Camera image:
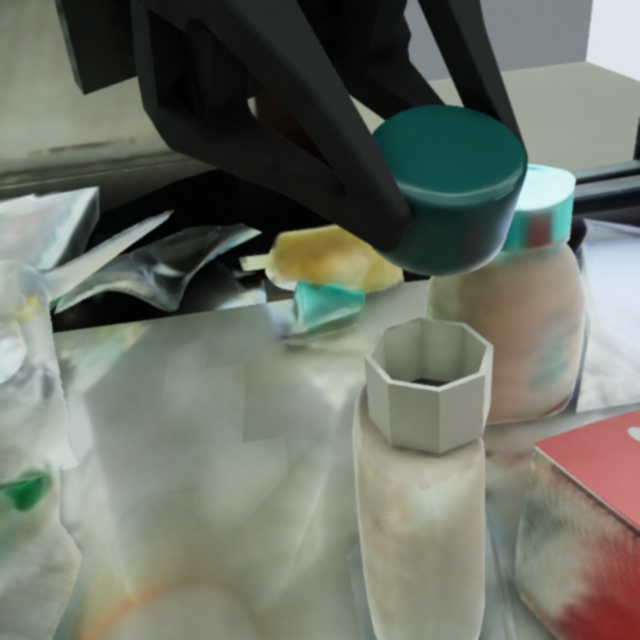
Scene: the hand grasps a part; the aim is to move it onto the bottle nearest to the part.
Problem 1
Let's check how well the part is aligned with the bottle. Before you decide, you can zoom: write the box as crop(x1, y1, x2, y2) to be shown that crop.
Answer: crop(250, 50, 640, 440)
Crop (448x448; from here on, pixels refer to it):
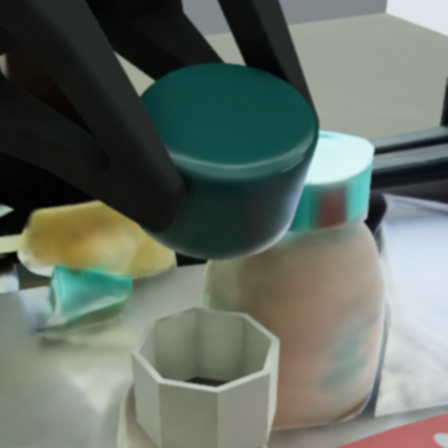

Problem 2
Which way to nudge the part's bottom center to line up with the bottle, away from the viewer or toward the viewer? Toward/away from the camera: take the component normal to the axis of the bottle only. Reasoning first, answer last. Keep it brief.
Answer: Bottom at x=210, y=197, bottle at x=205, y=345
Gap along the axis ≈ 22.3 mm
Pushed straight on, it lands at x=210, y=286
Its miss has a component of 59.4 px away from the viewer
Scale that way ≈ 2.48 px/mm
Offset = 59.4 / 2.48 = 24.0 mm
=> toward

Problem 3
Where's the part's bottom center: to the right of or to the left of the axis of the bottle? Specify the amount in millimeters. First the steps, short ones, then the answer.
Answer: Bottom at x=210, y=197, bottle at x=205, y=345
Gap along the axis ≈ 22.3 mm
Pushed straight on, it lands at x=210, y=286
Its miss has a component of 6.0 px to the right
Scale that way ≈ 4.66 px/mm
Offset = 6.0 / 4.66 = 1.3 mm
=> right, 1.3 mm

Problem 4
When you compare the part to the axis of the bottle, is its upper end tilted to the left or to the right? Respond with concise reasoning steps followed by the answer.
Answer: Bottom at x=210, y=197
20 mm back along its center line: x=224, y=123
If it were straight, that would be at x=210, y=105
The difference has a component of 13.8 px to the right
At about 5.16 px/mm, that's 13.8 / 5.16 = 2.7 mm
Its upper end leans asin(2.7 / 20) = 8° that way, so its bottom points to the left
=> right

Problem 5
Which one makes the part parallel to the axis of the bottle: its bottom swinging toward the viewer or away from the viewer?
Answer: toward

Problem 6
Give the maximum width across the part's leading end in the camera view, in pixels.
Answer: 167 px

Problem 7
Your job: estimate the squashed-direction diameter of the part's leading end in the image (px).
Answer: 117 px

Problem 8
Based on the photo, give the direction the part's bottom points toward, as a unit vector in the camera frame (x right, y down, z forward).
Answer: [0.01, 0.60, 0.80]

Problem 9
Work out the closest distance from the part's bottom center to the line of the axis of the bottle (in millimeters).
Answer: 23.9 mm
